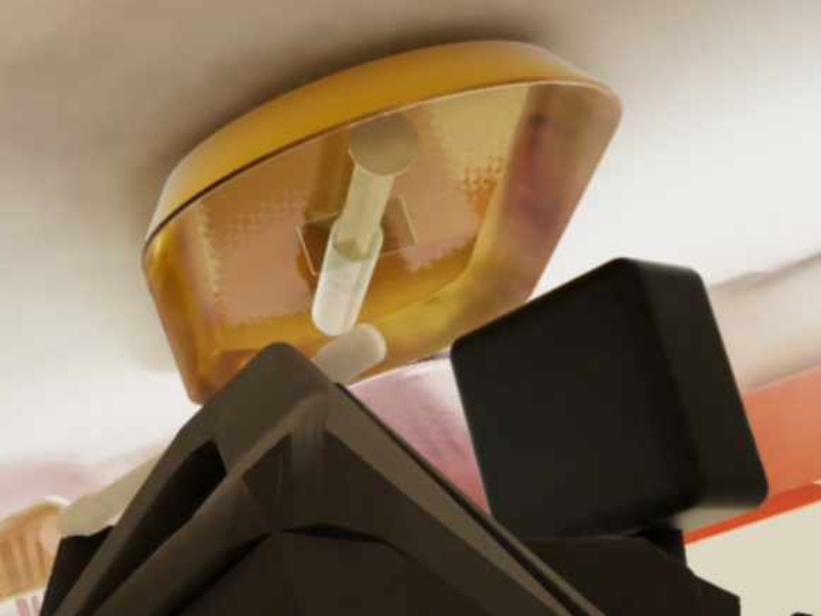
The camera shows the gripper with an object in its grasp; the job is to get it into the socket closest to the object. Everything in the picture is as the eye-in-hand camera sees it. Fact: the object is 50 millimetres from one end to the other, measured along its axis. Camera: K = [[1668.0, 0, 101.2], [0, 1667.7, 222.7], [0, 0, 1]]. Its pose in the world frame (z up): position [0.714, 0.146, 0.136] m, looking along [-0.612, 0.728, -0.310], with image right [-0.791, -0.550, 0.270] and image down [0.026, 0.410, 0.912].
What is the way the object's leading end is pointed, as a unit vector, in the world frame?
[0.00, 1.00, 0.05]

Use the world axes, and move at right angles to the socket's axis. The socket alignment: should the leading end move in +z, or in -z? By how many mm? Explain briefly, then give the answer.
Move down in the image ≈ 0.3 mm, along [-0.31, -0.05, 0.95]
Move away from the camera ≈ -2.1 mm, along [-0.95, 0.02, -0.31]
z: 0.3 × 0.95 + -2.1 × -0.31 = 0.9 mm
Answer: +z, 0.9 mm

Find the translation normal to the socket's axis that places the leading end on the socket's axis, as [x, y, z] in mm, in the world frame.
[1.9, -0.1, 0.9]

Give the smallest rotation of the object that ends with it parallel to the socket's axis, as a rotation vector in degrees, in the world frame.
[1, 0, 0]

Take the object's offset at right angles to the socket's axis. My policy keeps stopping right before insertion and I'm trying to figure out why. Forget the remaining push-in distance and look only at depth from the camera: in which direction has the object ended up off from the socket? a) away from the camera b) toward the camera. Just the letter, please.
a

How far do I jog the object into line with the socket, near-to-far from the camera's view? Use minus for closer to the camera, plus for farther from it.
-2.1 mm
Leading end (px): [71, 525]
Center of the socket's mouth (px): [57, 537]
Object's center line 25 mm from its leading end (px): [204, 444]
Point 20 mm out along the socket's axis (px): [160, 471]
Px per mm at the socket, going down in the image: 9.3
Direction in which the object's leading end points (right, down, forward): [-0.54, 0.45, 0.71]
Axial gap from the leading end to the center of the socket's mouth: 0.3 mm
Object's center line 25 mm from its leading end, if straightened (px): [202, 441]
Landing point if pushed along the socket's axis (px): [69, 526]
